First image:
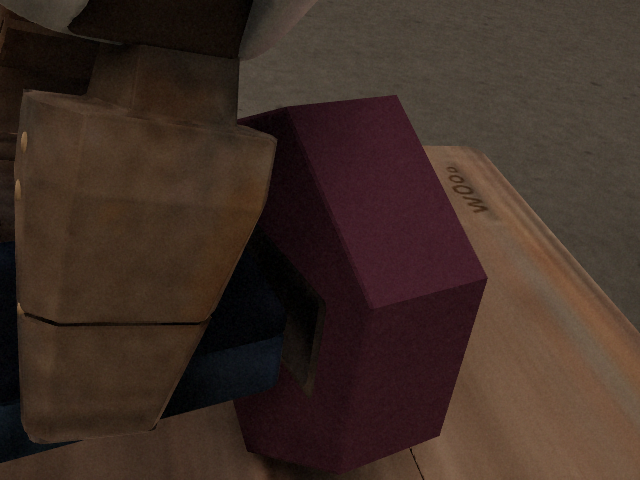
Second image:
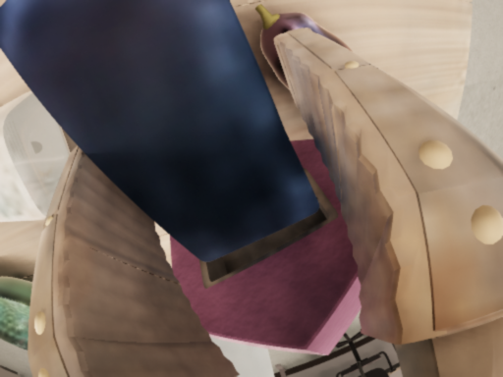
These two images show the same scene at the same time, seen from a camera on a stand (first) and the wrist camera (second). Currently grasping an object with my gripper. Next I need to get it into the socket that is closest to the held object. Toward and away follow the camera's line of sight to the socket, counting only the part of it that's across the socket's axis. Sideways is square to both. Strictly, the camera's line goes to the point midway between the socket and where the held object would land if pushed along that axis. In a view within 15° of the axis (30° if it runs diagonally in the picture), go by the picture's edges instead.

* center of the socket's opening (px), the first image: (264, 287)
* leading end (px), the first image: (250, 292)
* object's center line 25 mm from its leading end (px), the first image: (174, 307)
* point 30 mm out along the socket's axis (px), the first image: (175, 307)
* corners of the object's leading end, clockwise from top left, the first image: (223, 207), (291, 314), (280, 386), (218, 275)
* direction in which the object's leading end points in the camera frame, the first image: [0.89, -0.15, 0.43]
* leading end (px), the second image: (254, 217)
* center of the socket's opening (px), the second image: (257, 226)
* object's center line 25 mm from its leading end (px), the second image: (230, 182)
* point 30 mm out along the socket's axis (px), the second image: (224, 188)
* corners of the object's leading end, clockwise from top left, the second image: (201, 219), (297, 172), (320, 212), (206, 264)
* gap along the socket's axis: 4.1 mm
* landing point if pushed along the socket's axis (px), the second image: (258, 221)
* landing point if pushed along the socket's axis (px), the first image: (262, 290)

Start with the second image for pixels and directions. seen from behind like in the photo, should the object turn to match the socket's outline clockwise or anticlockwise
anticlockwise

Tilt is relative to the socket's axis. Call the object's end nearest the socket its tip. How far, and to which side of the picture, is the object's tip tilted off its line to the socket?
4° to the left

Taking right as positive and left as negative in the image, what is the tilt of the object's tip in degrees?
-4°

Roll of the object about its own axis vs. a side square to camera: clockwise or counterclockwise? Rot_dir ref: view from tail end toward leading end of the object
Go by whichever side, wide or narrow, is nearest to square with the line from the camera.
clockwise

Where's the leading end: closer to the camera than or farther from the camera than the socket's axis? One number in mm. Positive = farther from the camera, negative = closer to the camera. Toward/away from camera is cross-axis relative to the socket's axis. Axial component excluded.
1.7

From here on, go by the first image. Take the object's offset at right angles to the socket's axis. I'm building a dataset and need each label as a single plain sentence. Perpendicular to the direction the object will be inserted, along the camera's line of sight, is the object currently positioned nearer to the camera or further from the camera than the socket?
It is positioned further from the camera.

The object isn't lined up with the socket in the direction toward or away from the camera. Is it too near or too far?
Too far
